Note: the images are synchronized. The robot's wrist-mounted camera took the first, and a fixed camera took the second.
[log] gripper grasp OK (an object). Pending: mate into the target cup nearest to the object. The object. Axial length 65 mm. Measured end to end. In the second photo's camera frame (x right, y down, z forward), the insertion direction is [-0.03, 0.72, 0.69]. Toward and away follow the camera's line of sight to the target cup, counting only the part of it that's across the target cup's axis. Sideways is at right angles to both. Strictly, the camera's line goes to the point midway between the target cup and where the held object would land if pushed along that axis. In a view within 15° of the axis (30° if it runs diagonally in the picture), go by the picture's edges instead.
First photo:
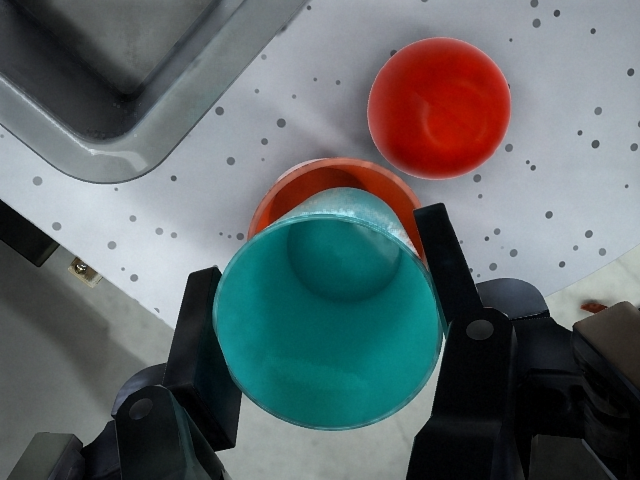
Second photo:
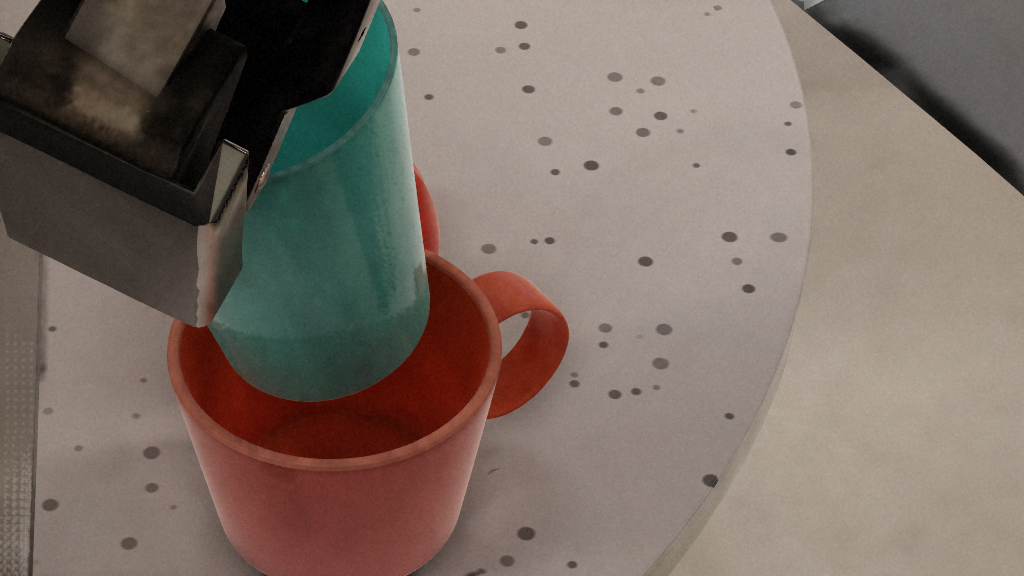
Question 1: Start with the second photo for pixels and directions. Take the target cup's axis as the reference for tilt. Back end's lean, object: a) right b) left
b
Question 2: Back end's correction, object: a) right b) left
a
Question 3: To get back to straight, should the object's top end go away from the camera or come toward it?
Away
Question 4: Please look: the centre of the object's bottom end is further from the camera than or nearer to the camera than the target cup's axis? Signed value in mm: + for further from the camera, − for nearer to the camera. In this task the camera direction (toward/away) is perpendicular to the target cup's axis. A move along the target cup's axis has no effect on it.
+2.4
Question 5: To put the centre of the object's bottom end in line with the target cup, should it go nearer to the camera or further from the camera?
Nearer
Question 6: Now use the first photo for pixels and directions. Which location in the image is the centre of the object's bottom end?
(344, 246)
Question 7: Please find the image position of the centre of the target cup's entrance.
(340, 250)
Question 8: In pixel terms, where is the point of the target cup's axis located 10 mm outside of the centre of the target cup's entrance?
(345, 260)
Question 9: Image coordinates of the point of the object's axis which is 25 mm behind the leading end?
(339, 270)
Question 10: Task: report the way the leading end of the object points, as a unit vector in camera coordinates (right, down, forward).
[0.09, -0.25, 0.96]
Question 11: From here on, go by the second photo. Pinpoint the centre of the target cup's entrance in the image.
(334, 342)
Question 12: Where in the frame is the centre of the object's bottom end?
(326, 317)
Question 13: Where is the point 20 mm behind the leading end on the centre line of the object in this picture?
(301, 246)
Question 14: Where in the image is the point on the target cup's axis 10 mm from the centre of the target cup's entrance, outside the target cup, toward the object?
(333, 301)
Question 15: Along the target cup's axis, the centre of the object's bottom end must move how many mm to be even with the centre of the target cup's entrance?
4.0 mm
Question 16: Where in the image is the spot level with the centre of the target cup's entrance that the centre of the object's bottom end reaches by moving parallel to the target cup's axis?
(326, 333)
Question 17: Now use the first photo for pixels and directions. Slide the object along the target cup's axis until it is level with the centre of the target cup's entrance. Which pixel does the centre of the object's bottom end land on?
(342, 242)
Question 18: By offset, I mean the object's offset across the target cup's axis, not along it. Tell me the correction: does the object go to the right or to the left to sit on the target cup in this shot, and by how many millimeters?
To the left, 1.9 millimeters
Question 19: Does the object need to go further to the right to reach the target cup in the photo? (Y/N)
N
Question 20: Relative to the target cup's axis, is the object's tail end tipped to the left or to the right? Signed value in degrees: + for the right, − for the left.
-11
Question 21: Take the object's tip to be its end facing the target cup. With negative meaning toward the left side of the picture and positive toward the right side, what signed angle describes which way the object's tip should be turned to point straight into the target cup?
-11°
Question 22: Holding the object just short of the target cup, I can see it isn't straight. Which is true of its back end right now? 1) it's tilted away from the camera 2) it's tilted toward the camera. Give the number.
2
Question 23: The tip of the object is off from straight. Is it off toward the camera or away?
away
